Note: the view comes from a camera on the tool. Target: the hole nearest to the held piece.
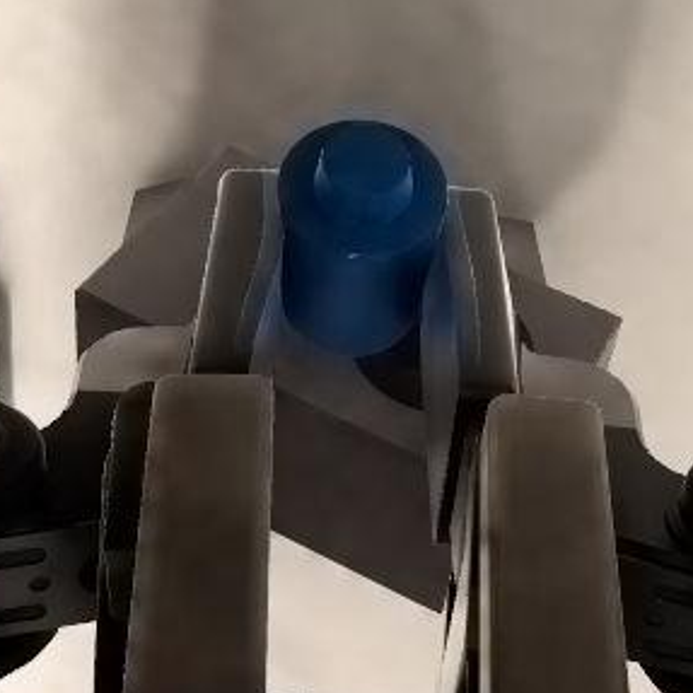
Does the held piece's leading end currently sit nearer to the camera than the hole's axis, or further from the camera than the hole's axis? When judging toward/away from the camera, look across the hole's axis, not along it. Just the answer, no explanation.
nearer
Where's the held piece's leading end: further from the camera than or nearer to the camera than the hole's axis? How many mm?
nearer, 3 mm
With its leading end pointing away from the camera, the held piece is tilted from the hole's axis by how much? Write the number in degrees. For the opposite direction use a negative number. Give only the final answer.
14
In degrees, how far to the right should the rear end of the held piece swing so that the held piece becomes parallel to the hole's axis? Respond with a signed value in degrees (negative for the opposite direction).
0
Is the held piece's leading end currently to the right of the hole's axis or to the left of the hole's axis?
left
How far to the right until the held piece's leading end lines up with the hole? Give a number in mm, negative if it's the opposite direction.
12
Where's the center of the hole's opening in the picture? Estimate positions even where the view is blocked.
(442, 344)
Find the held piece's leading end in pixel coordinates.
(349, 299)
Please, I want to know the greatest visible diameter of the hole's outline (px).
186 px
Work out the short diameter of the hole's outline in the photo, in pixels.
132 px
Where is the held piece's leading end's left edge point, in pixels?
(282, 287)
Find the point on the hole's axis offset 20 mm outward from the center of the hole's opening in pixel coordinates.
(465, 229)
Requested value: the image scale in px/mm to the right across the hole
7.9
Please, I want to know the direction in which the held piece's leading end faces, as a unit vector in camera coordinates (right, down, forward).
[-0.10, 0.68, 0.73]
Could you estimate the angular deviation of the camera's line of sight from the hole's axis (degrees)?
44°
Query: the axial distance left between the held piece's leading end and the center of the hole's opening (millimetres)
8 mm
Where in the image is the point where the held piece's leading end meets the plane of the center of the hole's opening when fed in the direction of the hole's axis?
(343, 343)
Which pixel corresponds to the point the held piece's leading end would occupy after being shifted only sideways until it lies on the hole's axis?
(451, 301)
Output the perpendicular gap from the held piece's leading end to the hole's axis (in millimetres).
13 mm
